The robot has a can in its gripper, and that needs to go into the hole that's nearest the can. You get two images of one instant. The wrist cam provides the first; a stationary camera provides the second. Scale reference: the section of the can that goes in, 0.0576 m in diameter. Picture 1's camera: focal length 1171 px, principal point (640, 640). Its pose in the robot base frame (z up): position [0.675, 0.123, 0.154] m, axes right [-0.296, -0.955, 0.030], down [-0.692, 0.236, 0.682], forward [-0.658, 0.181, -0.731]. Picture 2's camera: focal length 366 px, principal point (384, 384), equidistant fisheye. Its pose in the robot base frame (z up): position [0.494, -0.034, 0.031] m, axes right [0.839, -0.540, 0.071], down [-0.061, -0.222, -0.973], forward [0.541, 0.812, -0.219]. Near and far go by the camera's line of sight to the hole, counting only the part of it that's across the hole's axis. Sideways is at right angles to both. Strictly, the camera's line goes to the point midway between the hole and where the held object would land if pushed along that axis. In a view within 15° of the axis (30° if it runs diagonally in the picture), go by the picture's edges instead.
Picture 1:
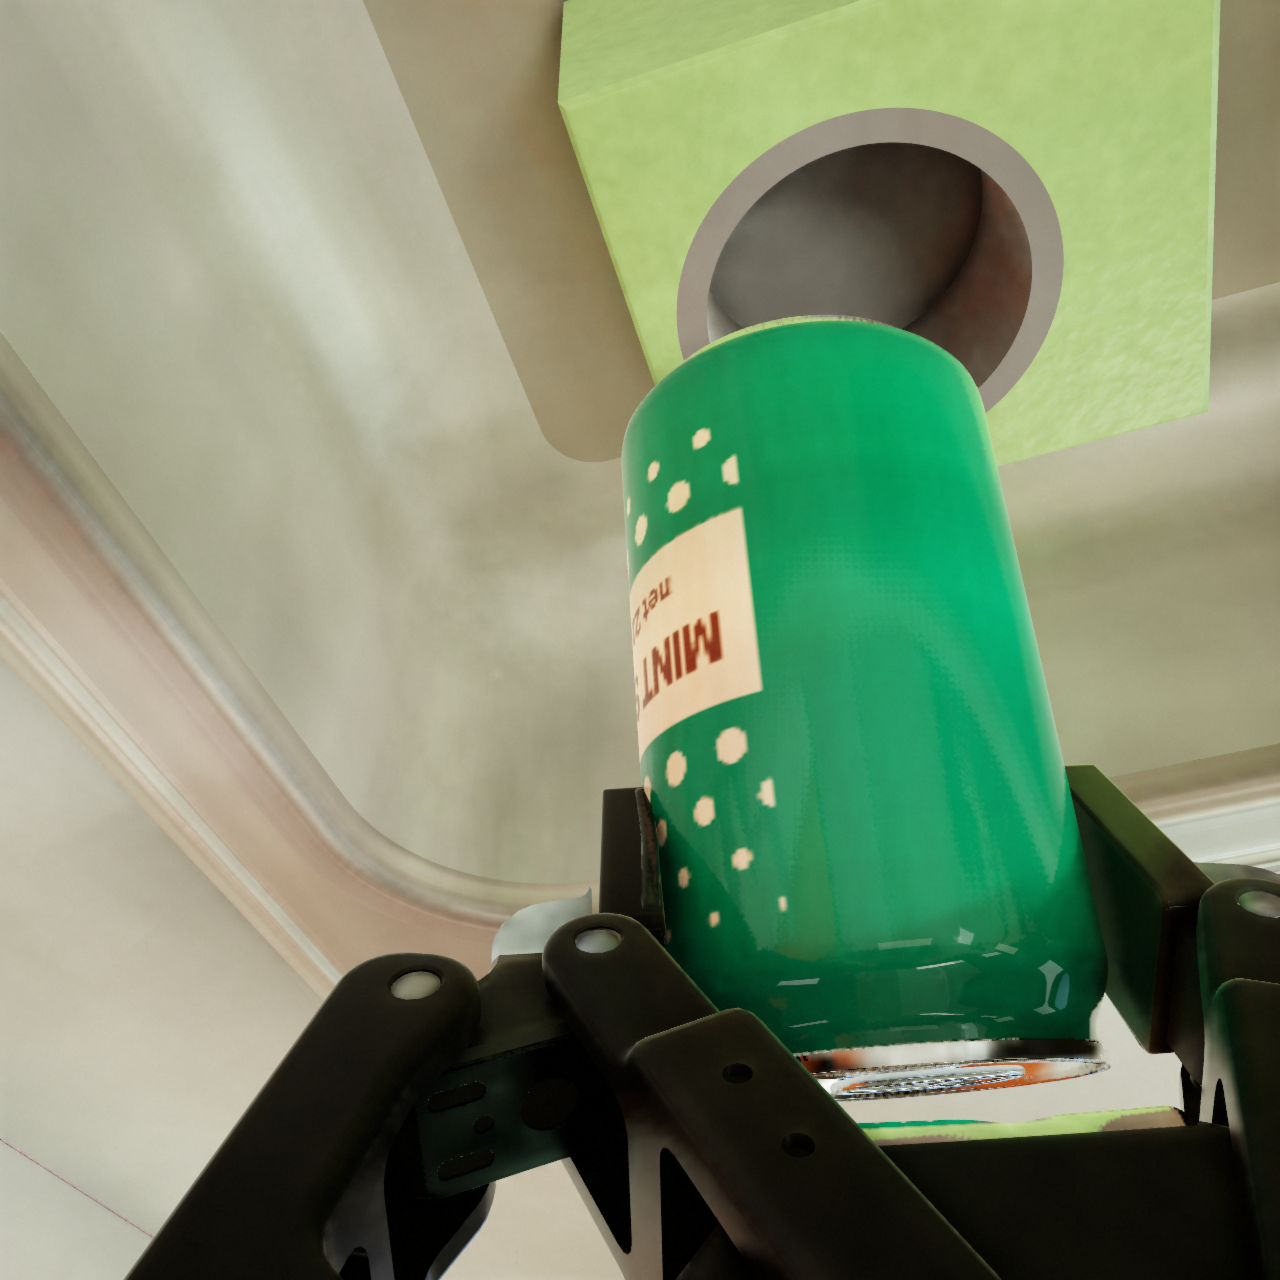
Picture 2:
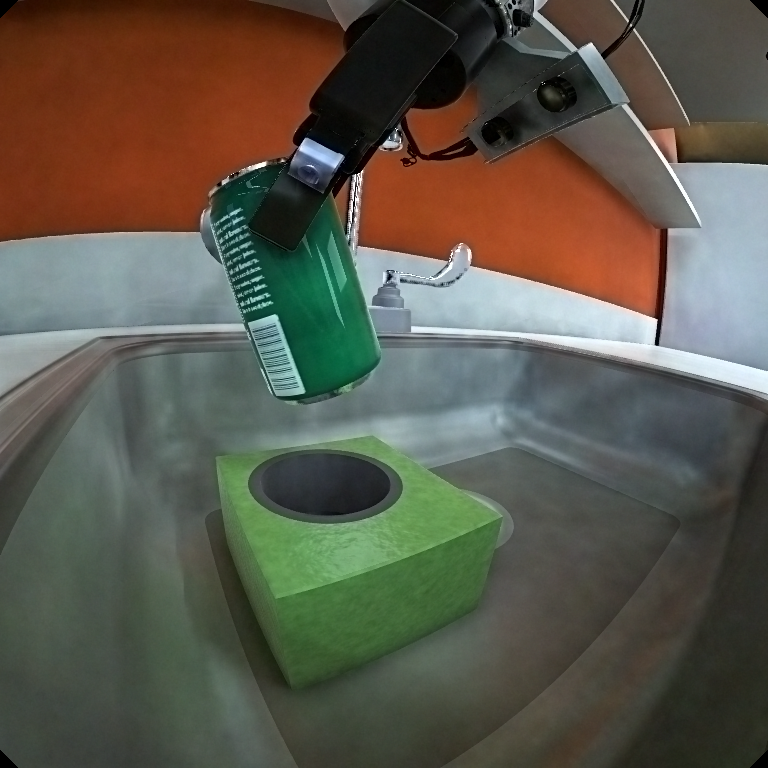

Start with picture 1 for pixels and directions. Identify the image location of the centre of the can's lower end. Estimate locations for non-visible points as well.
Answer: (794, 412)

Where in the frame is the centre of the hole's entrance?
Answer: (867, 306)

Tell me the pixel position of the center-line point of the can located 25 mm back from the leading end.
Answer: (813, 545)

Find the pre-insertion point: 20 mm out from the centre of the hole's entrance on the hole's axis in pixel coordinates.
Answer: (887, 359)

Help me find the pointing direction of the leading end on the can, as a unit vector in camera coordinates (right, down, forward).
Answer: [-0.06, -0.90, 0.42]

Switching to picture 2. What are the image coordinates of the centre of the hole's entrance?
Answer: (325, 479)

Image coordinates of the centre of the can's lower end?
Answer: (329, 382)

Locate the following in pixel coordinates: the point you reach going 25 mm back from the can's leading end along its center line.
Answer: (312, 335)

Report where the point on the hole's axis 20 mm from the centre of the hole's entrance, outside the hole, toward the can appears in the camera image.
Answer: (326, 440)

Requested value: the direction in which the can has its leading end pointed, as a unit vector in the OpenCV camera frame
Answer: [0.28, 0.90, 0.34]

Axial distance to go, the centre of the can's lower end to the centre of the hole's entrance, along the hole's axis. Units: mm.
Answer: 43 mm

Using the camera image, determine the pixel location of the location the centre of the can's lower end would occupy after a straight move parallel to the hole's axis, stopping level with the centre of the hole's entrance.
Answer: (327, 461)

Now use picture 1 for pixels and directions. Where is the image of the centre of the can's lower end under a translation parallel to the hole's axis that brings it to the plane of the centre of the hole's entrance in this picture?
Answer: (766, 291)

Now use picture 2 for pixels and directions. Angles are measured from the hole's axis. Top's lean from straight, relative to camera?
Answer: 5.1° toward the camera.

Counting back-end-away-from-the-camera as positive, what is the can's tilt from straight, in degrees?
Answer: -5.1 degrees

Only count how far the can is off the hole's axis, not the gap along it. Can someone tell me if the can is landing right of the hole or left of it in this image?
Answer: It's landing right of it.

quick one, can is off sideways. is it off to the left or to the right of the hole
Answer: to the right

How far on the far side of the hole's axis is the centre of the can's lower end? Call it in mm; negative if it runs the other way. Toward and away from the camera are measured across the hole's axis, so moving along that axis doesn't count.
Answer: 20

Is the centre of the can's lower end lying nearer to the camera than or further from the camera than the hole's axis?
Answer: Further

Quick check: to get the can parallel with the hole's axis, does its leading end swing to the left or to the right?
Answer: Left
